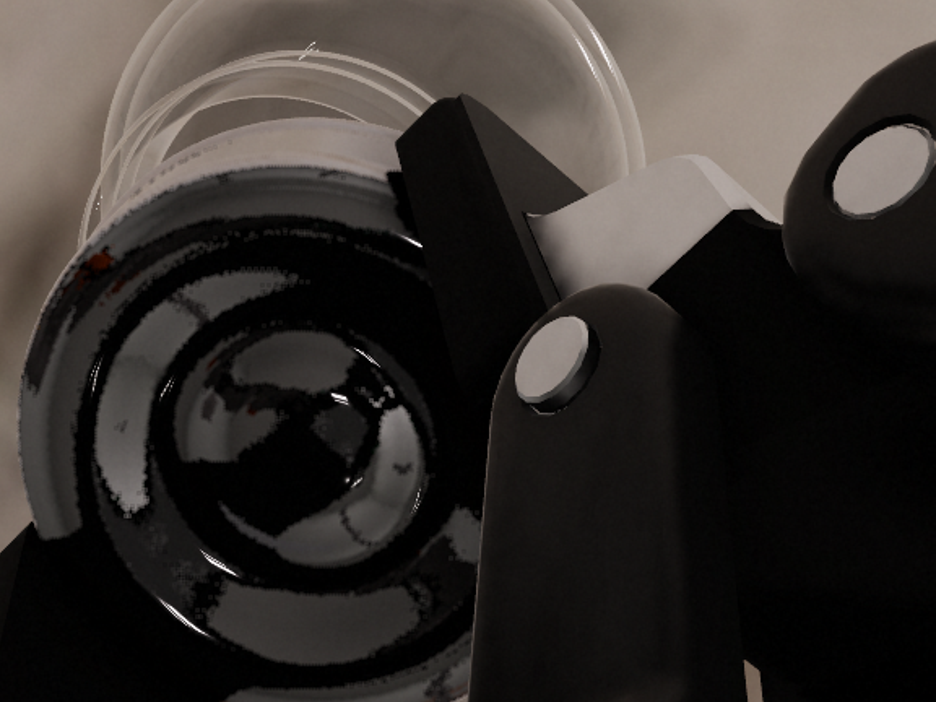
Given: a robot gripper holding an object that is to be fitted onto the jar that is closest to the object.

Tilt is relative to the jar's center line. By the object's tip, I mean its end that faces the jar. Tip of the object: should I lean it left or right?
Right.
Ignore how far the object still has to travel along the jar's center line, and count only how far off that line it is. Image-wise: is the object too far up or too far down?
Too far down
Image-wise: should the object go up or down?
Up
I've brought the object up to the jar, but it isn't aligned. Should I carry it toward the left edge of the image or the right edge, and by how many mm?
The left edge, 8.8 mm
